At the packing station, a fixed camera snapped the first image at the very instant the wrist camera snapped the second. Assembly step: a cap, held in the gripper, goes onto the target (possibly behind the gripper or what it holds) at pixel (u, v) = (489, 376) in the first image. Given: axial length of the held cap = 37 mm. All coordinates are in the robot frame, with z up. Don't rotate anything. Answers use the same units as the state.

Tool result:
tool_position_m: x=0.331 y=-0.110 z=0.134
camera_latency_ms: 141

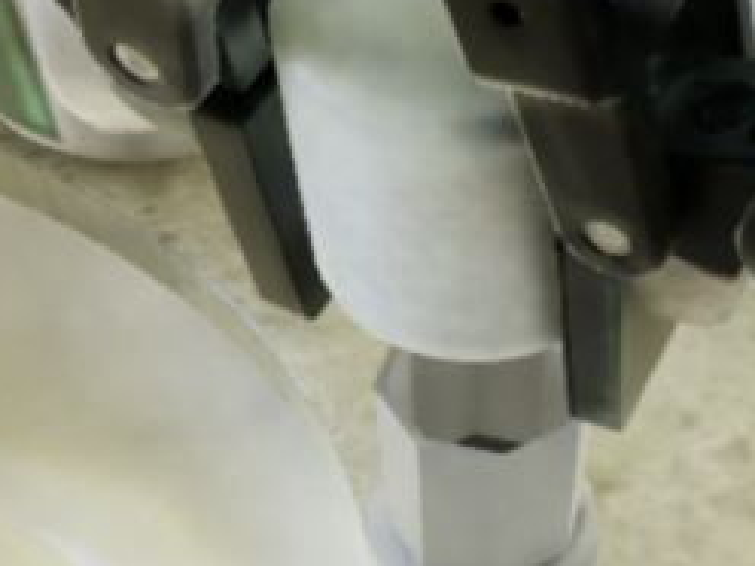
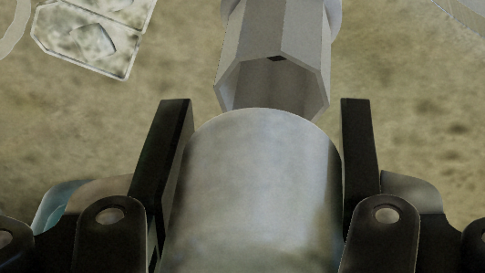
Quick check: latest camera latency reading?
141 ms
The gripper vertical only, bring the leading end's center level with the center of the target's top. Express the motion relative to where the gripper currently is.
x=0.000 y=0.000 z=-0.028
